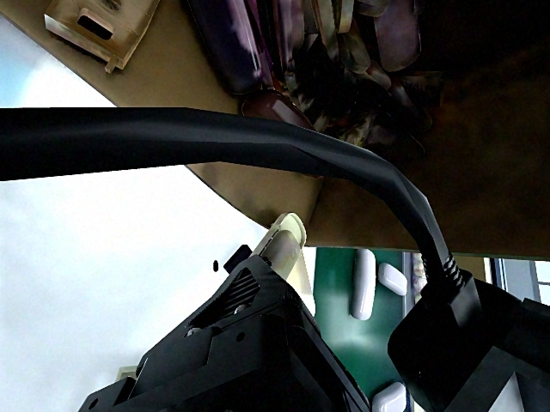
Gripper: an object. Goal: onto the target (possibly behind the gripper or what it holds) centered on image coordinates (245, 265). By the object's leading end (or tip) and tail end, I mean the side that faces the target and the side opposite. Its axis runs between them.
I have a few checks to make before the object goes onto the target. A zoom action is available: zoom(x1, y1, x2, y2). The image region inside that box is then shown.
zoom(180, 160, 390, 370)
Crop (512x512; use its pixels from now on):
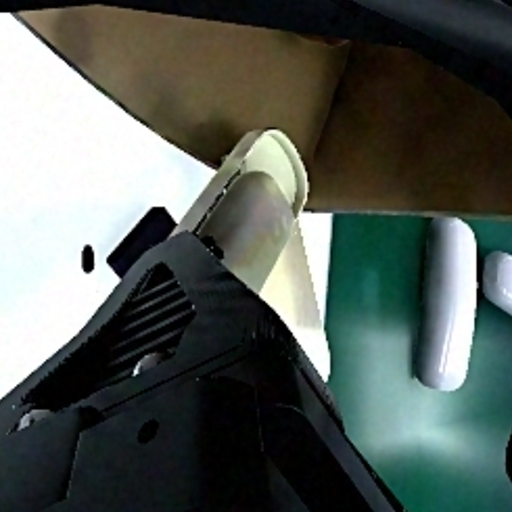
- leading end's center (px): [206, 264]
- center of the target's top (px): [161, 258]
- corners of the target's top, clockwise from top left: [165, 204], [202, 255], [156, 315], [114, 262]
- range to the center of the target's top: 20.0 cm
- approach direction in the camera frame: [-0.68, 0.10, 0.72]
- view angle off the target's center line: 37°
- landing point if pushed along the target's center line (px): [149, 255]
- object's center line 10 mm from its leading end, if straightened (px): [229, 267]
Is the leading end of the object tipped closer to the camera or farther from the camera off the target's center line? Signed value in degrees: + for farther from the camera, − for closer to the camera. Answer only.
-4
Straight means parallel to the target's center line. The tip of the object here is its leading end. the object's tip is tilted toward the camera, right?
yes
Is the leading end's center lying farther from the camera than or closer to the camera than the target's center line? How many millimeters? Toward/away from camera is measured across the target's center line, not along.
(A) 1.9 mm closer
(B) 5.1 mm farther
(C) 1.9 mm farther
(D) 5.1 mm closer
D
